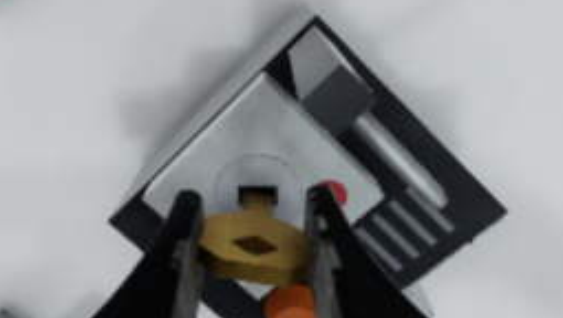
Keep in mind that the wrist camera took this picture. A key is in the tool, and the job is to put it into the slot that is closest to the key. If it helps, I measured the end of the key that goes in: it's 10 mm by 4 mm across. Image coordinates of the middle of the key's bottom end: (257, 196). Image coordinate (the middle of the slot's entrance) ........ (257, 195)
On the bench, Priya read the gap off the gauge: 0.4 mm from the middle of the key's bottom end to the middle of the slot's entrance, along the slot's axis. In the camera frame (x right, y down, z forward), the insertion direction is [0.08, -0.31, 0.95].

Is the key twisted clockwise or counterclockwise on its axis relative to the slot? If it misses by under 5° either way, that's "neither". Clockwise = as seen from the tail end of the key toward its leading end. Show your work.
Across its leading end, its midline runs from (244, 194) to (270, 198)
Matched to the slot, that would run from (244, 196) to (271, 196)
So it's rolled about 10° clockwise
=> Clockwise
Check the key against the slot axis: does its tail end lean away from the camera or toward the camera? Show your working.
Leading end at (257, 196)
50 mm back along its center line: (252, 265)
If it were straight, that would be at (253, 285)
The difference has a component of 19.5 px toward the camera
At about 3.54 px/mm, that's 19.5 / 3.54 = 5.5 mm
Its tail end leans asin(5.5 / 50) = 6° that way, so its leading end points away from the camera
=> Toward
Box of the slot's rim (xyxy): [239, 187, 275, 204]
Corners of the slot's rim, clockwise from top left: (239, 187), (275, 187), (275, 204), (240, 203)
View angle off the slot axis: 26°
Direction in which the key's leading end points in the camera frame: [0.09, -0.21, 0.97]
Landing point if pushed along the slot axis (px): (257, 195)
